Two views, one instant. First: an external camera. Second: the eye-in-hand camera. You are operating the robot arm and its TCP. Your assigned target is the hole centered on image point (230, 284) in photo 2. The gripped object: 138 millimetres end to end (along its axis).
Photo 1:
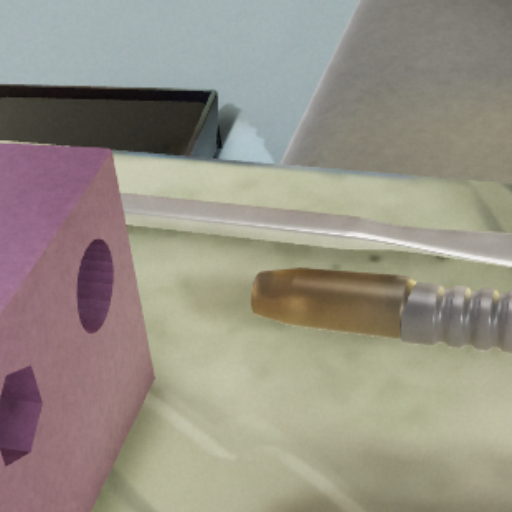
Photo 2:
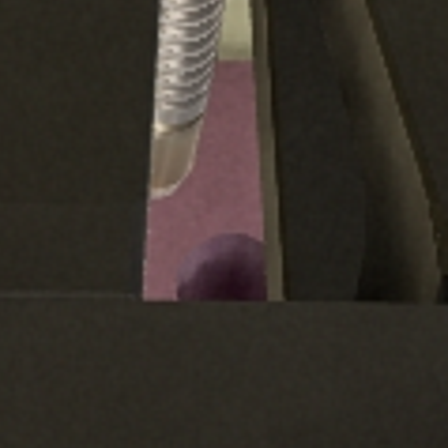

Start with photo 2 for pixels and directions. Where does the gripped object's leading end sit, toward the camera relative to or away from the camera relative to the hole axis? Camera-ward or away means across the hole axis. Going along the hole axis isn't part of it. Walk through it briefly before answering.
Photo 2: leading end at [154, 173], hole at [230, 284]
Photo 1: leading end at [255, 293], hole at [95, 286]
Let g be the gap along the axis, d the offset away from photo 2's camera, and s the offset to the right in photo 2
s ≈ -9.8 mm
In photo 2 it looks 9.4 mm out along the axis: 0.34 g + 0.94 d + 0.05 s = 9.4
In photo 1 it looks 21.0 mm out along the axis: 0.92 g + 0.18 d - 0.35 s = 21.0
Solving: g = 18.3 mm, d = 3.9 mm
Final answer: Away
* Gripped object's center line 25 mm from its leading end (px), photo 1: [449, 310]
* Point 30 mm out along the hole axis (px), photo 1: [327, 308]
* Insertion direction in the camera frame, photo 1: [-0.95, -0.12, 0.30]
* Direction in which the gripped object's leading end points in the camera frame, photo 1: [-0.94, -0.12, 0.31]
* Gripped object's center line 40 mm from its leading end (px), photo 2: [179, 2]
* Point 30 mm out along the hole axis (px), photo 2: [253, 179]
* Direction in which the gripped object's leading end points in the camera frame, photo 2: [-0.08, 0.44, 0.90]
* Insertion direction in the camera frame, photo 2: [-0.07, 0.44, 0.89]
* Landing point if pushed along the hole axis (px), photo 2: [146, 237]
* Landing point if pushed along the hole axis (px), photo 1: [126, 281]
